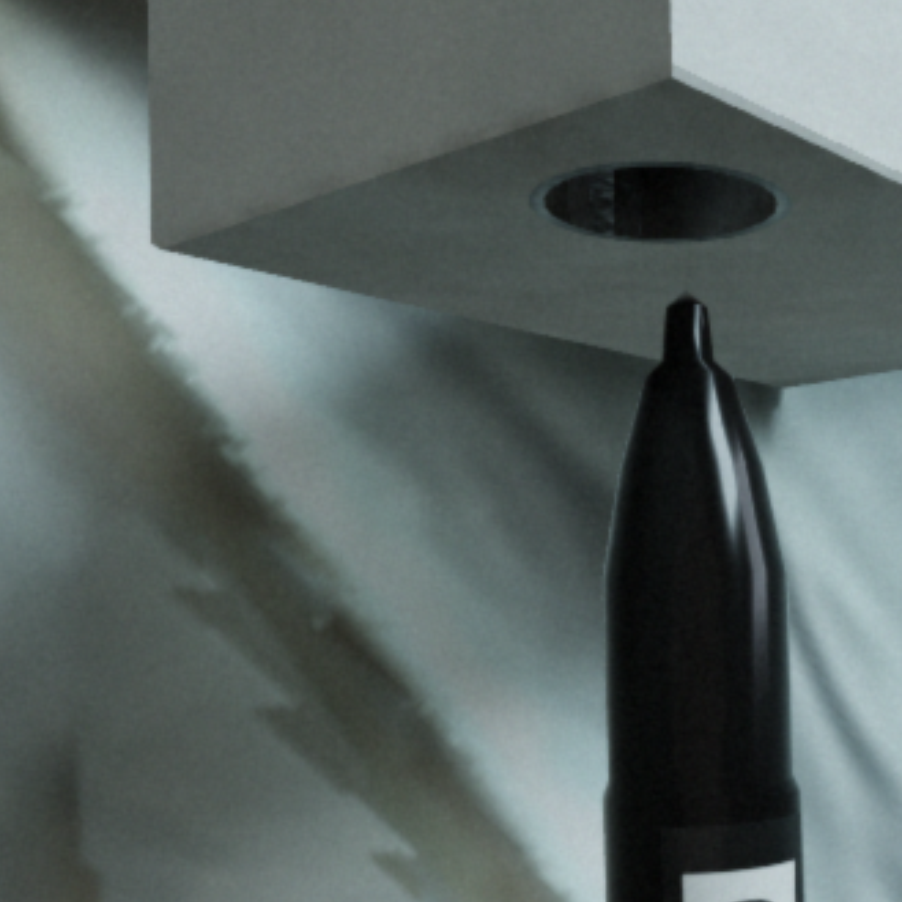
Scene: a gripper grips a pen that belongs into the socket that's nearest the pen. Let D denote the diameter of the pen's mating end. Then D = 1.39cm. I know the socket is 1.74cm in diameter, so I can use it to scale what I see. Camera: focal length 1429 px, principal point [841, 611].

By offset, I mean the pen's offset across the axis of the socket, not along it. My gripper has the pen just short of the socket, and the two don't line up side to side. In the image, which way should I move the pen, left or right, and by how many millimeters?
Left, 2 mm
